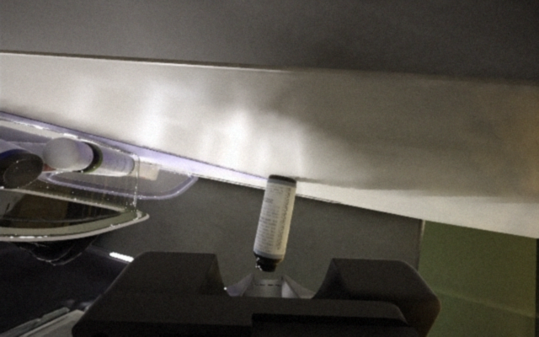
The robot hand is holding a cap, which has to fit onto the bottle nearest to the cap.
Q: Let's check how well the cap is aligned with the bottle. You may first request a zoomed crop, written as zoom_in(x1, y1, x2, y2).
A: zoom_in(210, 237, 310, 337)
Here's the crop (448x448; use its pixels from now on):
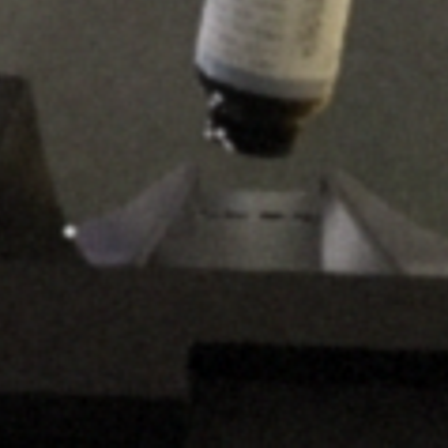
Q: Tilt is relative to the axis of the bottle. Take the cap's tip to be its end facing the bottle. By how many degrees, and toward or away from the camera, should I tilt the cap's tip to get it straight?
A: 23 degrees, toward the camera.
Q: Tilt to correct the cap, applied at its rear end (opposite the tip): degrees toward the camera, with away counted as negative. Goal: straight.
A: -23°
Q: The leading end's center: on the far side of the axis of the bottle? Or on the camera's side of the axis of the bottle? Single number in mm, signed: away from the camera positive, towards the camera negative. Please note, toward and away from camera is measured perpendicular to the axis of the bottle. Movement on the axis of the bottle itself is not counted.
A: -1.8
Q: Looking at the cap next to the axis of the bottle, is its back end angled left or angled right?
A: Right
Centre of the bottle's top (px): (251, 137)
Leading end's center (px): (260, 192)
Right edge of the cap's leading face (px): (324, 195)
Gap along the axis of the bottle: 7.6 mm
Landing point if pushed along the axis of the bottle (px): (269, 145)
